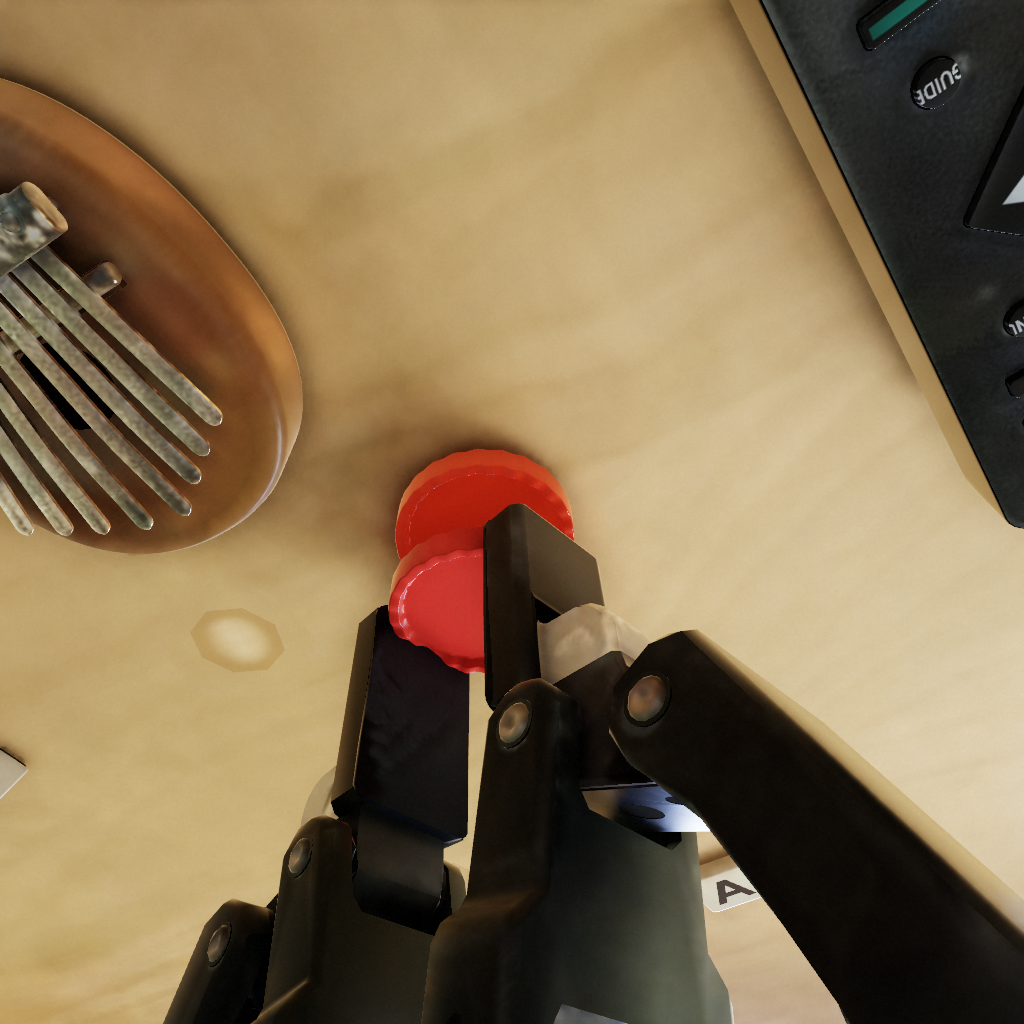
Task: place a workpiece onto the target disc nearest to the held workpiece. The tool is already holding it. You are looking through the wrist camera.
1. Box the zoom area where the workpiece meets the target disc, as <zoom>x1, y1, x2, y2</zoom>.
<zoom>300, 440, 630, 770</zoom>
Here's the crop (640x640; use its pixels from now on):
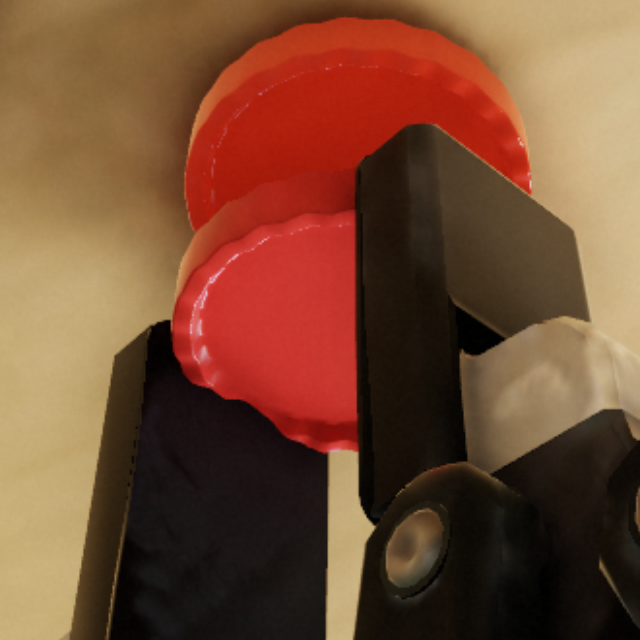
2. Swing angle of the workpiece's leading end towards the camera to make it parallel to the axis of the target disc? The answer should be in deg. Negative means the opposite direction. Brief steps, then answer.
If it were straight, the workpiece would be seen about 41° from end-on
It's seen about 46° from end-on
Its rear end leans 46 - 41 = 5° further from the camera, so its leading end points nearer to the camera
Answer: -5
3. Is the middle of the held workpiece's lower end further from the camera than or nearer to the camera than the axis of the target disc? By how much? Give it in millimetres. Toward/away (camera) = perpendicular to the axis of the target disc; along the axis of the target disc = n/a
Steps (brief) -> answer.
Leading end at [351, 294], target disc at [358, 198]
Gap along the axis ≈ 4.1 mm
Pushed straight on, it lands at [351, 265]
Its miss has a component of 66.8 px further from the camera
Scale that way ≈ 8.41 px/mm
Offset = 66.8 / 8.41 = 7.9 mm
Answer: further, 7.9 mm
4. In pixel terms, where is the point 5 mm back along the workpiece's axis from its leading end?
[350, 334]
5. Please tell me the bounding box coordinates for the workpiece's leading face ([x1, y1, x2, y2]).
[177, 165, 522, 405]
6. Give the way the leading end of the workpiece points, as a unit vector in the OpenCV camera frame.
[-0.01, -0.65, 0.76]
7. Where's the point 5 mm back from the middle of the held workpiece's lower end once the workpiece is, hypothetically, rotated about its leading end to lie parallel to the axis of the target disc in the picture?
[350, 331]
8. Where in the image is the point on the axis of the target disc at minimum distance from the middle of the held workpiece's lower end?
[358, 226]
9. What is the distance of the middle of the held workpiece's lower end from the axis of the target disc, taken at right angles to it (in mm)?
8.0 mm
